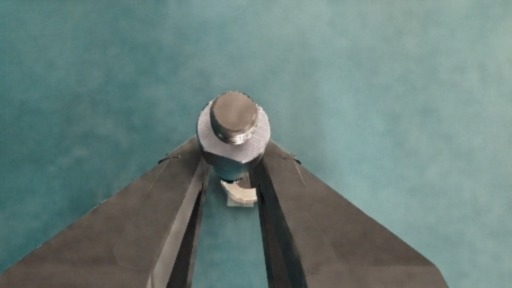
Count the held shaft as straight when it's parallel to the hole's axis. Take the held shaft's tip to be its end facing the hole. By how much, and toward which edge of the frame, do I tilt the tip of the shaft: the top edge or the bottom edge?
2° toward the bottom edge
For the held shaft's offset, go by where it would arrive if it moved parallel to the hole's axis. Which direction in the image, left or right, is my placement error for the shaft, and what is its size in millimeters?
Left, 7.8 mm
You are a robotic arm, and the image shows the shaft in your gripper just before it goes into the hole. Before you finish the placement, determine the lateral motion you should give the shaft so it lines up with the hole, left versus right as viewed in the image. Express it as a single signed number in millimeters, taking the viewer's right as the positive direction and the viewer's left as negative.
+7.8 mm
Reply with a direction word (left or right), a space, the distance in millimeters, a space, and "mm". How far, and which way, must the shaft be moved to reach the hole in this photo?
right 7.8 mm
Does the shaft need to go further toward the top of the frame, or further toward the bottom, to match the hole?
Further toward the top
